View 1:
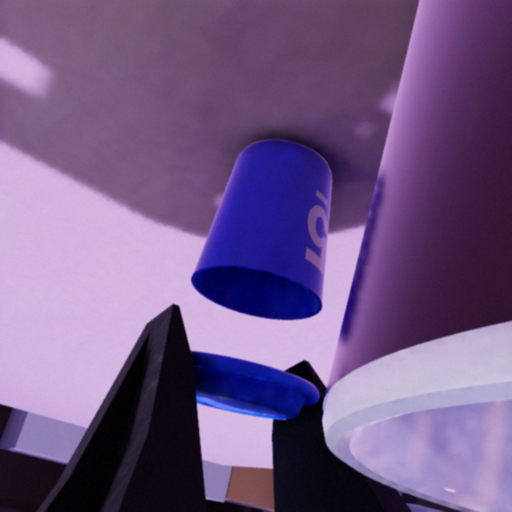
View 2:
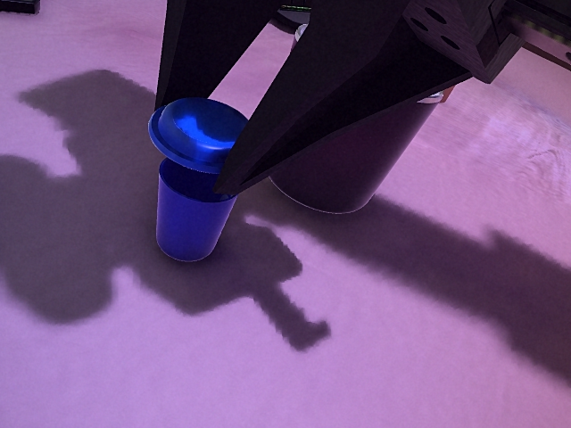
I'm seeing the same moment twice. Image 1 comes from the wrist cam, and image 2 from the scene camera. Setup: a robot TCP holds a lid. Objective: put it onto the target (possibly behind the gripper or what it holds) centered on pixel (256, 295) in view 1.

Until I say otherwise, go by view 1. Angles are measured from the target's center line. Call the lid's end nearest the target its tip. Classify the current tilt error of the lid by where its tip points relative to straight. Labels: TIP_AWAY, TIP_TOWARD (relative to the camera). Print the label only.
TIP_TOWARD
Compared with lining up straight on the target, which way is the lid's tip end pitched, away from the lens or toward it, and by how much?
Toward the lens, 3.9°
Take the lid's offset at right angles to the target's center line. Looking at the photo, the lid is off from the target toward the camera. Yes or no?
No
